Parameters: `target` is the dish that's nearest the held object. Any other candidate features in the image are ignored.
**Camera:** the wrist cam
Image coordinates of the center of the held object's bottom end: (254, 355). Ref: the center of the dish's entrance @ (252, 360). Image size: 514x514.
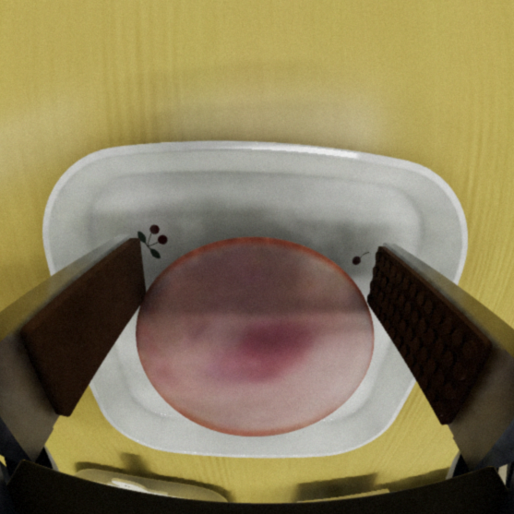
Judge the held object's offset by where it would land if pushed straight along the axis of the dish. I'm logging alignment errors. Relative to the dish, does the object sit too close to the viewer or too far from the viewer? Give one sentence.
It sits too close to the viewer.
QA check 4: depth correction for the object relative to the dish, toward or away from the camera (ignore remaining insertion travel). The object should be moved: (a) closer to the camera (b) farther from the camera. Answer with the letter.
b
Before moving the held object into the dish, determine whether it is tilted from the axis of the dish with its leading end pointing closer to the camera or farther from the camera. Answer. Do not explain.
farther
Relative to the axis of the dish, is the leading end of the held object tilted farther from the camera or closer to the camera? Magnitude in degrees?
farther, 5°
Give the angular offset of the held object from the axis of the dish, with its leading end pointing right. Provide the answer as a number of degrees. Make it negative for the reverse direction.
0
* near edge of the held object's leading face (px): (254, 234)
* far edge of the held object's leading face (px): (254, 430)
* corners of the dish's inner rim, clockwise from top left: (35, 168), (479, 187), (372, 449), (120, 443)
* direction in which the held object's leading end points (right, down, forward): [0.01, -0.43, 0.90]
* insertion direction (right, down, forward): [0.00, -0.50, 0.87]
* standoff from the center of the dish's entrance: 3.4 mm
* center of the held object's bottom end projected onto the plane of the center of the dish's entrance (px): (254, 348)
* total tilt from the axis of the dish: 5°
